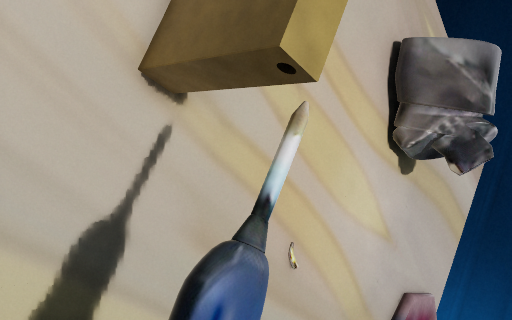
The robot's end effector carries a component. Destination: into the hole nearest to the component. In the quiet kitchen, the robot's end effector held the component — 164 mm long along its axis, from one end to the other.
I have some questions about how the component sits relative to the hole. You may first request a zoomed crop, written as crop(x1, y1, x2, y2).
crop(250, 50, 400, 200)
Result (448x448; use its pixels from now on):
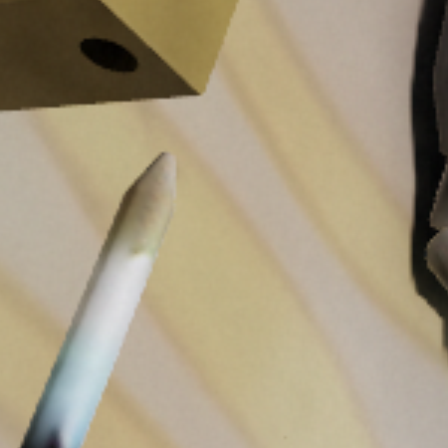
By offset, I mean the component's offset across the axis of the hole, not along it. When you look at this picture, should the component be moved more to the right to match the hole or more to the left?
left
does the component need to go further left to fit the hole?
yes
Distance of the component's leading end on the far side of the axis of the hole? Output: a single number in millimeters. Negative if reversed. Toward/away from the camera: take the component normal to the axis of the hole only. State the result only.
0
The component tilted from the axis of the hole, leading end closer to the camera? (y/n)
No
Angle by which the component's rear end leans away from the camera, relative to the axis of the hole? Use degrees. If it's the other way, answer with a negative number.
-5
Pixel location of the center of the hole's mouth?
x=109, y=55
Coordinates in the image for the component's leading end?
x=168, y=154
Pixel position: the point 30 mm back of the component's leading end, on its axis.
x=73, y=404
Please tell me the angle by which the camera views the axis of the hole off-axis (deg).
64°
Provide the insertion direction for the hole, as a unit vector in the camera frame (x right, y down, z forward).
[0.35, -0.90, 0.24]
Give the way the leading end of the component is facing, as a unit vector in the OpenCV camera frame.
[0.35, -0.88, 0.33]
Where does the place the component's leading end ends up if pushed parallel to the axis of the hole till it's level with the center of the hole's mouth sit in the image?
x=192, y=87
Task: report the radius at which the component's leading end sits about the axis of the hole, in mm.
10 mm
